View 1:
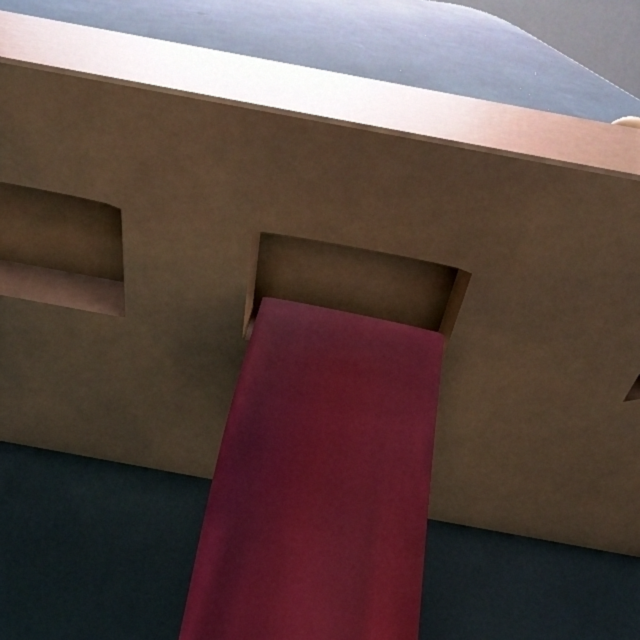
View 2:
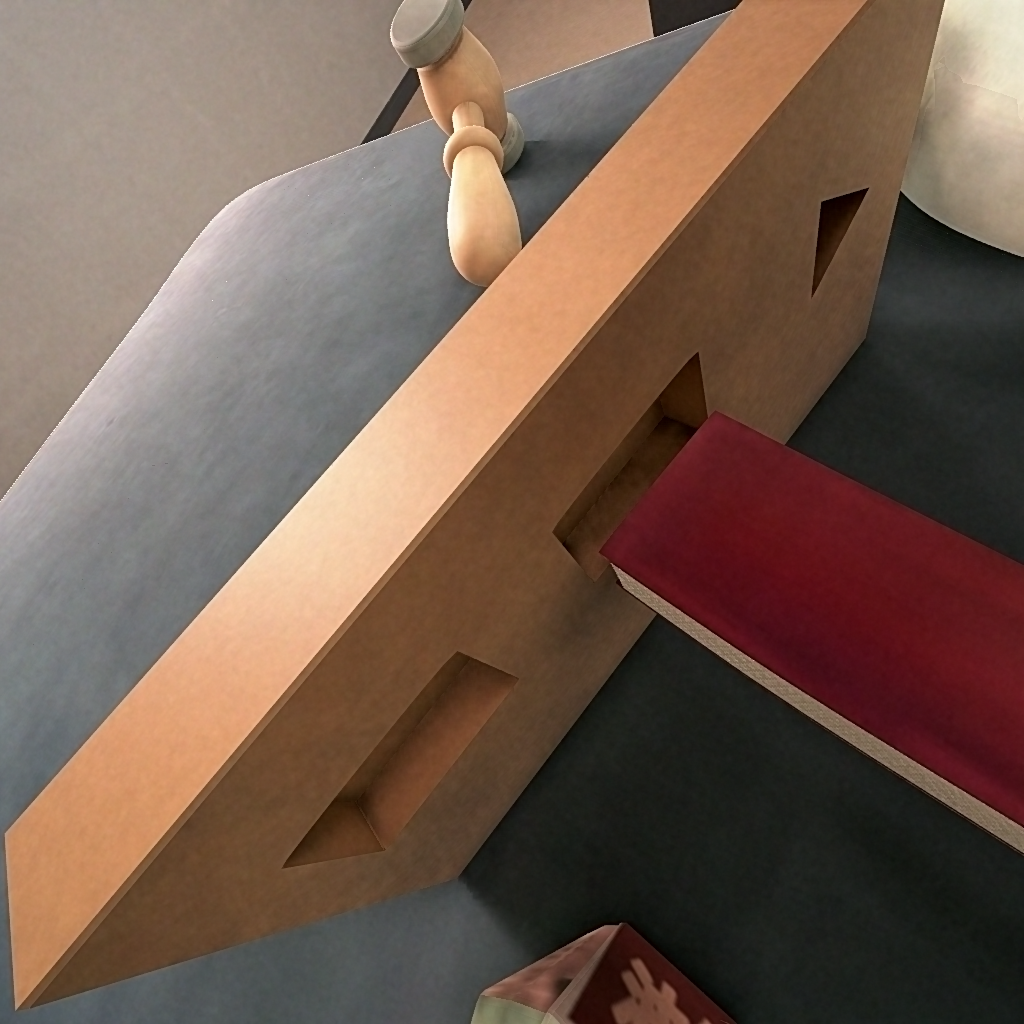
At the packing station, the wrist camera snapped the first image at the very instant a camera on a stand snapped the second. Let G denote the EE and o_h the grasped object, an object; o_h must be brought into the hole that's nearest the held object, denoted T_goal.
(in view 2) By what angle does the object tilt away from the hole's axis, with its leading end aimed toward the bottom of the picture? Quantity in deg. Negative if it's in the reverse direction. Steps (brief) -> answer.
Leading end at (661, 502)
30 mm back along its center line: (828, 597)
If it were straight, that would be at (831, 592)
The difference has a component of 6.3 px toward the bottom of the picture
At about 6.75 px/mm, that's 6.3 / 6.75 = 0.9 mm
Its back end leans asin(0.9 / 30) = 2° that way, so its leading end points toward the top of the picture
Final answer: -2
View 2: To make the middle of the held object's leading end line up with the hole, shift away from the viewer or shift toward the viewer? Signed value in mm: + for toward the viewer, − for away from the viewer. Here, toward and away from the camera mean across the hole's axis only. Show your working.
View 2: leading end at (661, 502), hole at (641, 475)
View 1: leading end at (344, 351), hole at (350, 306)
Let g be the gap along the axis, d the offset away from view 2's camera, and s the offset downward in view 2
s ≈ 2.4 mm
In view 2 it looks 5.6 mm out along the axis: 0.9 g + 0.43 d - 0.01 s = 5.6
In view 1 it looks 8.3 mm out along the axis: 0.59 g + 0.78 d + 0.22 s = 8.3
Solving: g = 2.3 mm, d = 8.2 mm
Final answer: 8.2
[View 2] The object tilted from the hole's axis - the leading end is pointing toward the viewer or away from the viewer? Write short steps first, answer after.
If it were straight, the object would be seen about 68° from end-on
It's seen about 71° from end-on
Its back end leans 71 - 68 = 3° away from the viewer, so its leading end points toward the viewer
Final answer: toward
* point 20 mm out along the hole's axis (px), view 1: (341, 381)
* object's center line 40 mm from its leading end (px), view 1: (317, 549)
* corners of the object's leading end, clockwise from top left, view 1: (263, 294), (445, 331), (418, 402), (253, 369)
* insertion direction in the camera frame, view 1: [0.11, -0.60, 0.79]
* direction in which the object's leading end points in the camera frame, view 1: [0.12, -0.65, 0.75]
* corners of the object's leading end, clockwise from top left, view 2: (713, 406), (713, 462), (616, 585), (597, 550)
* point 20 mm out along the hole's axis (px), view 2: (750, 531)
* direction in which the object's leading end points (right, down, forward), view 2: [-0.69, -0.50, 0.53]
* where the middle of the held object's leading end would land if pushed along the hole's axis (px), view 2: (652, 496)
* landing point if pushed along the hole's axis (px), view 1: (345, 343)
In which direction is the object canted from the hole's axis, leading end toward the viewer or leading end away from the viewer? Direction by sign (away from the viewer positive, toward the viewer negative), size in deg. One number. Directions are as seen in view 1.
-4
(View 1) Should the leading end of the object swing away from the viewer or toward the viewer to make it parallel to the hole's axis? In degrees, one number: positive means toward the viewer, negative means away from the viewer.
-4
